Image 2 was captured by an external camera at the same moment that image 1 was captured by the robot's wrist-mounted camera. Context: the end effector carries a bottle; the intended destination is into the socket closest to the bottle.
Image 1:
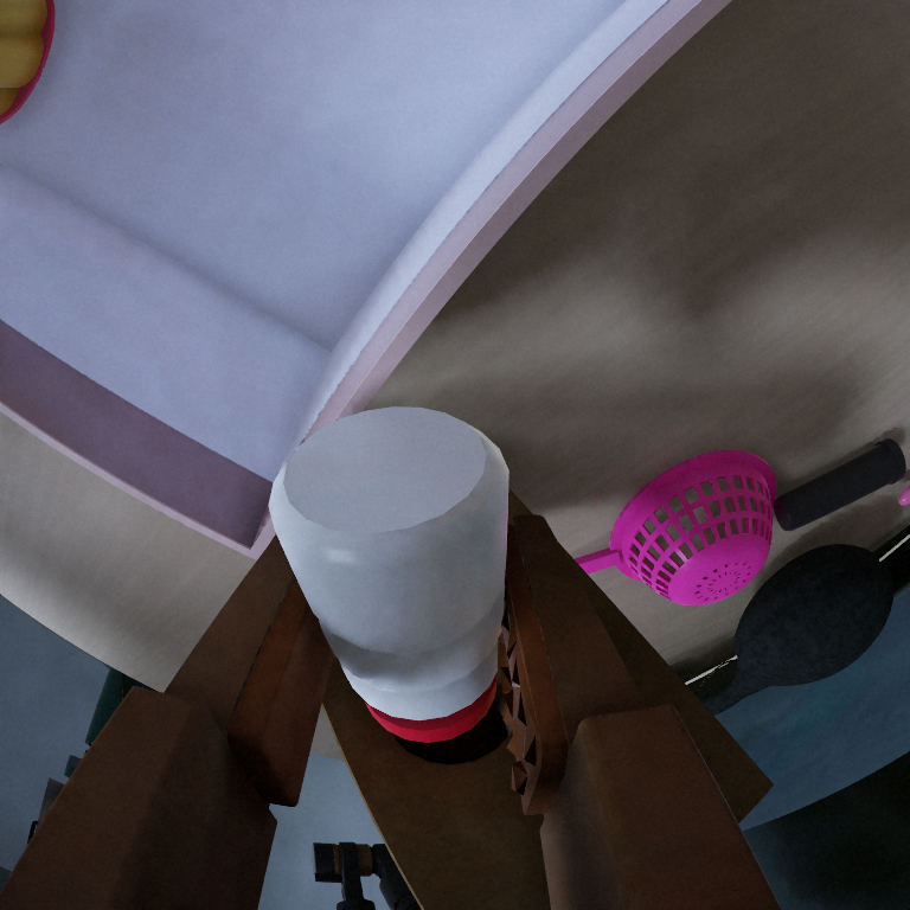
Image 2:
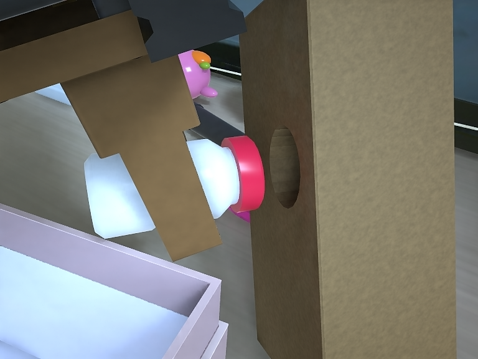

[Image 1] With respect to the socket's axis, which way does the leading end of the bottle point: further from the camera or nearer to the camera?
Nearer

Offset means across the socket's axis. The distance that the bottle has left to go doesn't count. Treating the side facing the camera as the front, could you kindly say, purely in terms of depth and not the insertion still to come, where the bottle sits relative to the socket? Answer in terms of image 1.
In front of it

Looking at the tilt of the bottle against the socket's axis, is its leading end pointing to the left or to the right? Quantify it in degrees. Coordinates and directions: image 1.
3° right
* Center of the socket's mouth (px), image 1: (450, 699)
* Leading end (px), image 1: (430, 683)
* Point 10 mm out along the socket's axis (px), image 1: (449, 678)
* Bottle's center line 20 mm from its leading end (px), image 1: (414, 615)
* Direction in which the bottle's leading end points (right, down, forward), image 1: [0.05, 0.80, 0.59]
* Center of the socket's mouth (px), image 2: (283, 166)
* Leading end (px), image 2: (252, 172)
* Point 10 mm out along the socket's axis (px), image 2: (251, 169)
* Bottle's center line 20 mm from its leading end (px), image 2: (182, 182)
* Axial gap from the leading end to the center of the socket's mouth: 10.6 mm
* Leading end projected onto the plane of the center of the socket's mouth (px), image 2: (287, 168)
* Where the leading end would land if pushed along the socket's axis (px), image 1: (433, 705)
